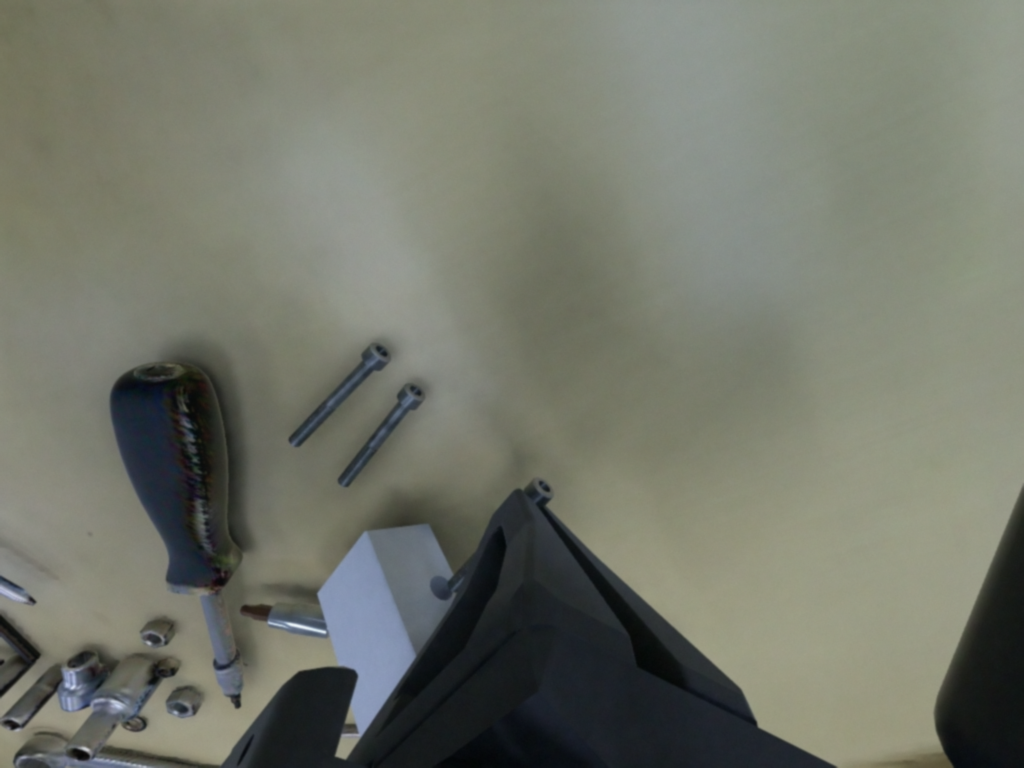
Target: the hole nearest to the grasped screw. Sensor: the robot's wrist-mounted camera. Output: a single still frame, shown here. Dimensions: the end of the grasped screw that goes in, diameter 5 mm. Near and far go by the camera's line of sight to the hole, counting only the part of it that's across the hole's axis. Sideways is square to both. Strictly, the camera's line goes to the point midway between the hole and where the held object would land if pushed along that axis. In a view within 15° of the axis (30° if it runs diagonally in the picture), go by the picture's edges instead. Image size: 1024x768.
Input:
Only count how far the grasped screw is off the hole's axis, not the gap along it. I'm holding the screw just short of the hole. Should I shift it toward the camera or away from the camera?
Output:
I should shift it away from the camera.

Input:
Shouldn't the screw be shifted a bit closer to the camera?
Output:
No

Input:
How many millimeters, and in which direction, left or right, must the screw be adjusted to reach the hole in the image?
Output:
2.6 mm, left

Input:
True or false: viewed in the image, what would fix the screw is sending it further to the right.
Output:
False

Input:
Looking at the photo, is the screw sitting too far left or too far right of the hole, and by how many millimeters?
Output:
Too far right, 2.6 mm
